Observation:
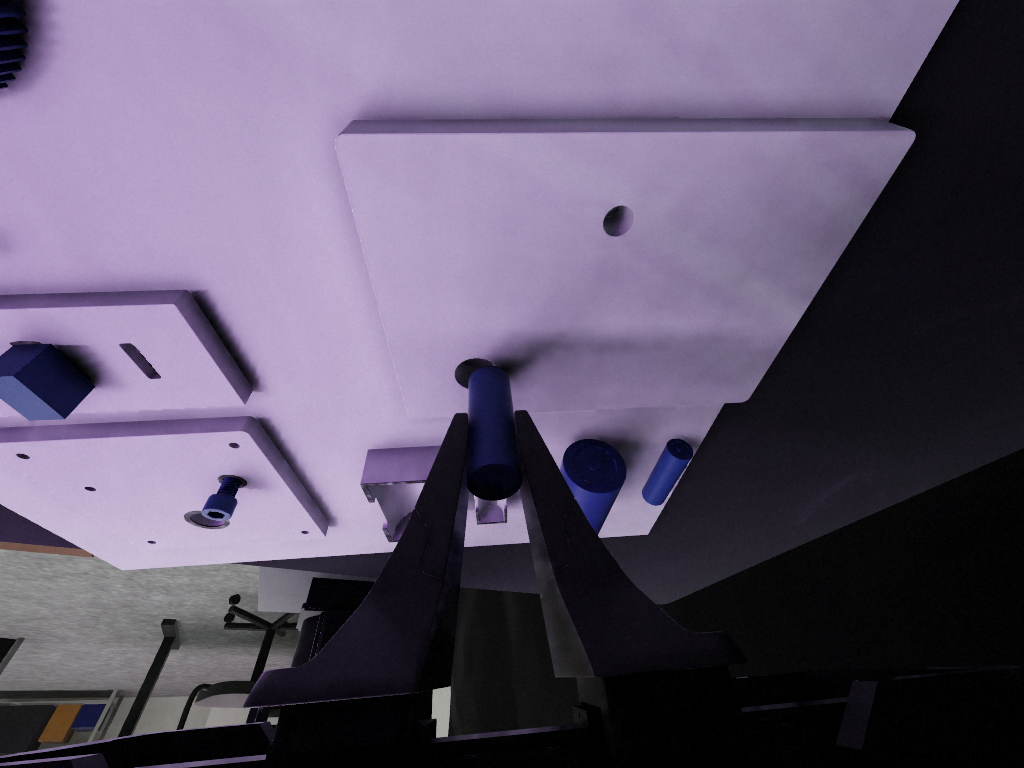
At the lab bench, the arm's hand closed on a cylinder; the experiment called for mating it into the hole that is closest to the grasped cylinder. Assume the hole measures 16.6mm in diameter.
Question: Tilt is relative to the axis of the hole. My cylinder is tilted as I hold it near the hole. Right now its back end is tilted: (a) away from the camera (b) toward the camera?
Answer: b
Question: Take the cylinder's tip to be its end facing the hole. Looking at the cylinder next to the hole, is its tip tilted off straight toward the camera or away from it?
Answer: Its tip is tilted off away from the camera.
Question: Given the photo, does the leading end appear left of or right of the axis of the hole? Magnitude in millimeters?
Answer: Right, 5 mm
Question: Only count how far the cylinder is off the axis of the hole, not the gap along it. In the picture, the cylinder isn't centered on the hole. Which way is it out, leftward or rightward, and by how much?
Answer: Rightward, 5 mm
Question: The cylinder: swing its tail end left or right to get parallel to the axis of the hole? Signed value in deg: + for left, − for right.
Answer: 0
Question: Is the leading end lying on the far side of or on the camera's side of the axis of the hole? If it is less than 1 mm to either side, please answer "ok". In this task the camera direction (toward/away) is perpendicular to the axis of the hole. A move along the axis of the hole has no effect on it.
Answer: ok
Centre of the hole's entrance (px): (476, 374)
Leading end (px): (489, 381)
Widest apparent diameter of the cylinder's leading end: 41 px
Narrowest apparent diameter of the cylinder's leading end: 33 px
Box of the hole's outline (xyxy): [454, 358, 498, 389]
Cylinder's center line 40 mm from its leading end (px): (493, 460)
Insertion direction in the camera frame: [-0.07, -0.71, 0.70]
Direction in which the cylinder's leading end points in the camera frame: [-0.08, -0.59, 0.80]
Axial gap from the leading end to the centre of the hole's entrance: 5 mm
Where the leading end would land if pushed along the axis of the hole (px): (488, 373)
